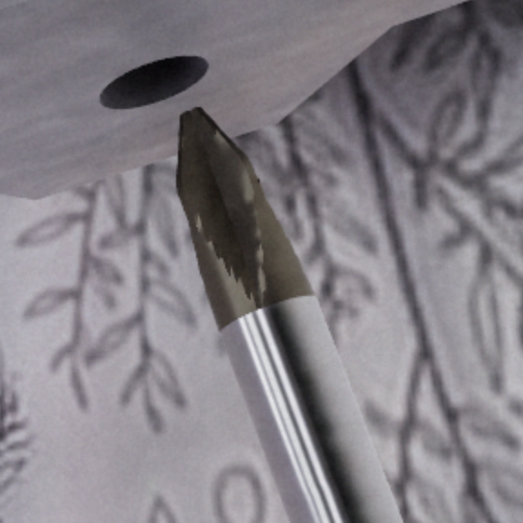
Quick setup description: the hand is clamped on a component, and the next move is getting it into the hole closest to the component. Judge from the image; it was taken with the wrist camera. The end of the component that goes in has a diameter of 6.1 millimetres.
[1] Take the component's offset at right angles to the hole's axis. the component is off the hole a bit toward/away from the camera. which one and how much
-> toward, 0.7 mm
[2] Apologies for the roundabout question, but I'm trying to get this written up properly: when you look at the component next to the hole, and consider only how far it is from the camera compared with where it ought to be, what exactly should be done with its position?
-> Move it farther from the camera
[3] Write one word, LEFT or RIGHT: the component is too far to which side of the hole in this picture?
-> RIGHT
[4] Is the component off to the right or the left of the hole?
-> It's off to the right.
